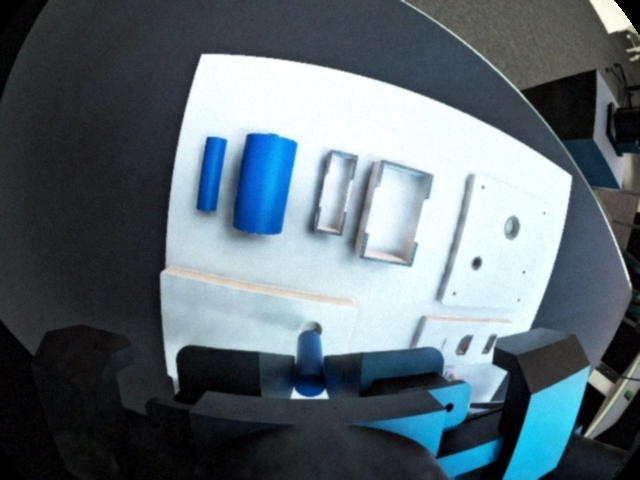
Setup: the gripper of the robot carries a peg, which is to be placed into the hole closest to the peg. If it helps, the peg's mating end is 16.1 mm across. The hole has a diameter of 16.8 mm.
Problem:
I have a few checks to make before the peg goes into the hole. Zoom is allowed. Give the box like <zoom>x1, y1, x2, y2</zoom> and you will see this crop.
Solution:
<zoom>240, 280, 370, 410</zoom>
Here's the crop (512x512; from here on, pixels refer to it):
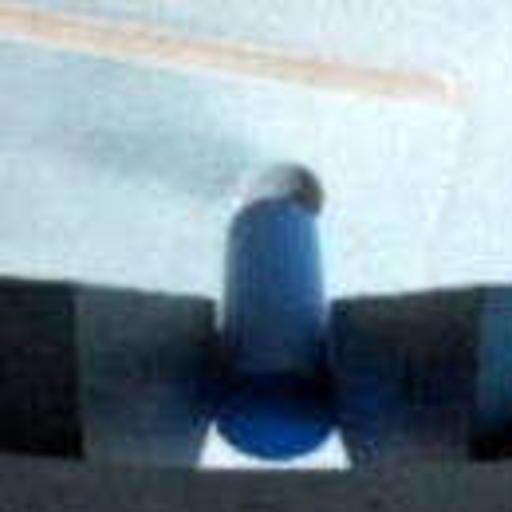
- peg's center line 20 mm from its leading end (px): x=273, y=300
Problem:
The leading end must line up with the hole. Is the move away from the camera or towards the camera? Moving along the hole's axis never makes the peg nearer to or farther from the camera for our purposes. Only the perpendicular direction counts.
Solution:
away
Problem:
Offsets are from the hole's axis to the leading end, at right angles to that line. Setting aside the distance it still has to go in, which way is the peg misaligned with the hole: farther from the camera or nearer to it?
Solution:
Nearer
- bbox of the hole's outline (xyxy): [233, 161, 322, 235]
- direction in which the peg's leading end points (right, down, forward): [-0.04, -0.13, 0.99]
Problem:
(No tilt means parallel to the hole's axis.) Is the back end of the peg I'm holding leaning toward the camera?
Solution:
Yes.
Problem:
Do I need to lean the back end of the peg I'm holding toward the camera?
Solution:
No.
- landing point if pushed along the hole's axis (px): x=268, y=179
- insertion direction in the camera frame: [-0.08, -0.22, 0.97]
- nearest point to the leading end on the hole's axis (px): x=283, y=258
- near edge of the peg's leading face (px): x=269, y=196
